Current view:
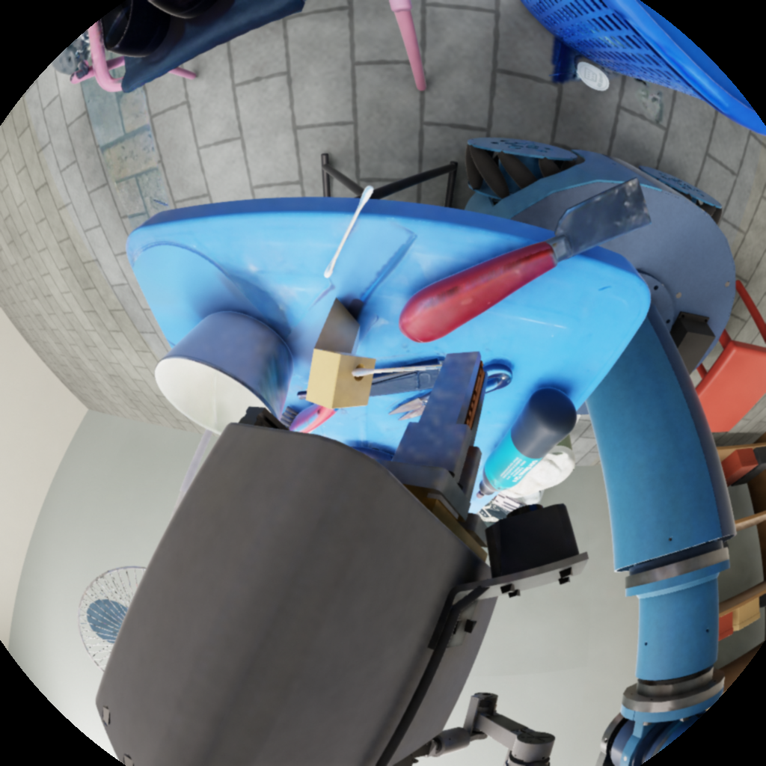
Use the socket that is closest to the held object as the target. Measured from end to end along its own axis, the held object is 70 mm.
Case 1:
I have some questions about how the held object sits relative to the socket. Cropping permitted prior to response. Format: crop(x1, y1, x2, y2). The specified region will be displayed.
crop(310, 320, 410, 420)
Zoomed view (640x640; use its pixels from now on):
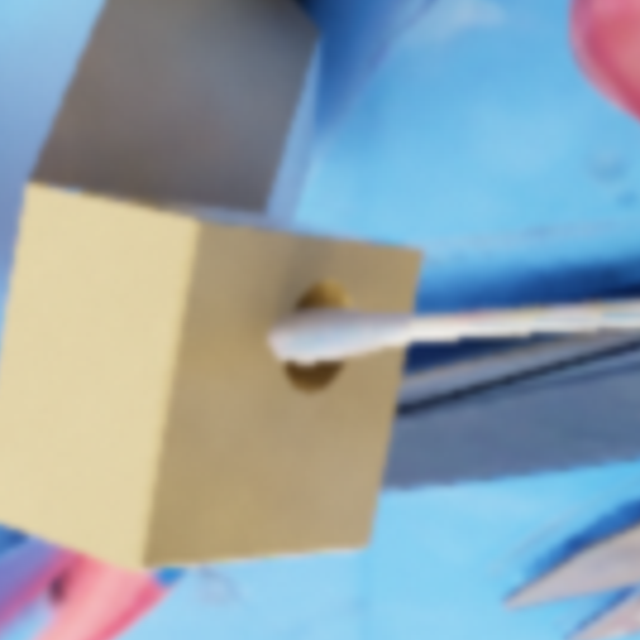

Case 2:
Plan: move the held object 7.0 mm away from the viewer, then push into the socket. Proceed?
Not yet. Swing the held object's rear end 15° toward the bottom of the picture and 3° away from the viewer, pivoting on its leading end. Then make that move, and push it straight in.

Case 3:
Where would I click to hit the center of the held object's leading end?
(274, 338)

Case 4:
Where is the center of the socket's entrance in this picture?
(319, 337)

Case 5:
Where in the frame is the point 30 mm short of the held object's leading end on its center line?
(569, 315)

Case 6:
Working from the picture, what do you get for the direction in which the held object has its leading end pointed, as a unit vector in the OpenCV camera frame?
[-0.84, 0.04, 0.55]

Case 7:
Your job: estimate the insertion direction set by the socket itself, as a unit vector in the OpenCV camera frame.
[-0.83, -0.21, 0.51]

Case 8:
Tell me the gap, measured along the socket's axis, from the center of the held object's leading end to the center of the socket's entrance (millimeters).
0.3 mm

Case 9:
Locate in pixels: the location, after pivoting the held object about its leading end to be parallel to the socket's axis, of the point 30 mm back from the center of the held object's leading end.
(567, 412)

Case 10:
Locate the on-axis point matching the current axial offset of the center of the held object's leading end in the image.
(322, 337)

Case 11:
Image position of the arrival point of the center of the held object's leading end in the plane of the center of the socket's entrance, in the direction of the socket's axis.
(271, 337)
